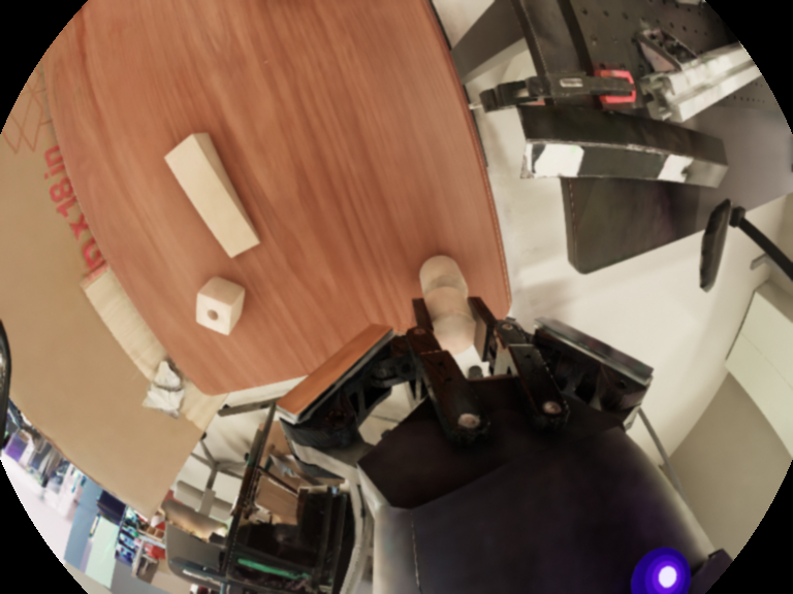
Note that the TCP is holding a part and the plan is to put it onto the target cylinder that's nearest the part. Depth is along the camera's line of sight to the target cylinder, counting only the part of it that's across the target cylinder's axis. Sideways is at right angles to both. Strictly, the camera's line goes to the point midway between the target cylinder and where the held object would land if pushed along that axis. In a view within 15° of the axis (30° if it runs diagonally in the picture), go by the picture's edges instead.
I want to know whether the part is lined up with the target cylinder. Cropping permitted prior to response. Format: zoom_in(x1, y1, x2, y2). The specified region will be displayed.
zoom_in(390, 250, 500, 360)
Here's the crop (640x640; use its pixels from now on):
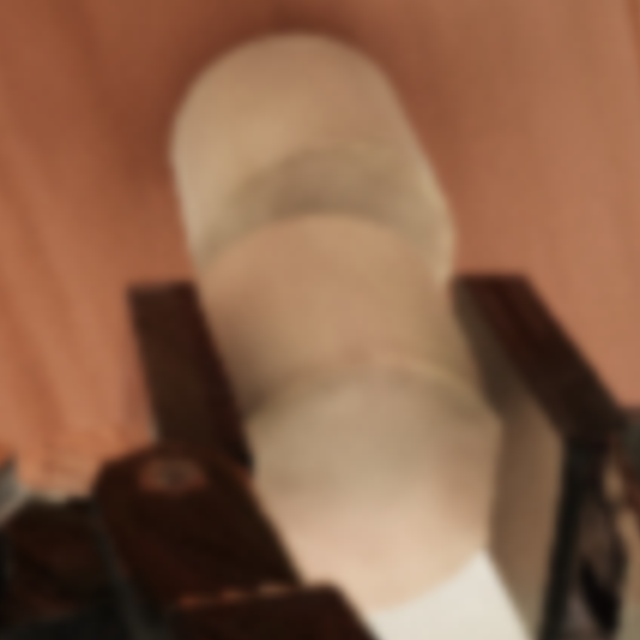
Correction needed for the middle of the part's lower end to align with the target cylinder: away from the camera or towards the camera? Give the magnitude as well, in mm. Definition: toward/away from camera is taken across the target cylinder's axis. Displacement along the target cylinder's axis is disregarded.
2 mm towards
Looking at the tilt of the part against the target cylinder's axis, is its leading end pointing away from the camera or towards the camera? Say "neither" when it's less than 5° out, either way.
neither
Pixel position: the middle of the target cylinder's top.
(327, 261)
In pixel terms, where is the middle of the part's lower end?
(311, 335)
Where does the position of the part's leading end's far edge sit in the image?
(346, 440)
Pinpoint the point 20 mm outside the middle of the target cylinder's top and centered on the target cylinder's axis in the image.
(363, 363)
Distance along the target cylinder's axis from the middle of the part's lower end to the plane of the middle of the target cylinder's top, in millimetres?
10 mm
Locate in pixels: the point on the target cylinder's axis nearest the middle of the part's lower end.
(344, 310)
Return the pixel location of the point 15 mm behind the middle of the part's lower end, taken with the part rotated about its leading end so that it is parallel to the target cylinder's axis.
(336, 417)
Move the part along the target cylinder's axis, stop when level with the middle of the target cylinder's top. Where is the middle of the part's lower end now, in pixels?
(295, 285)
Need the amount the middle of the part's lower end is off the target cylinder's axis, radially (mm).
4
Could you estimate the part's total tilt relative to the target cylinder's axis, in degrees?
2
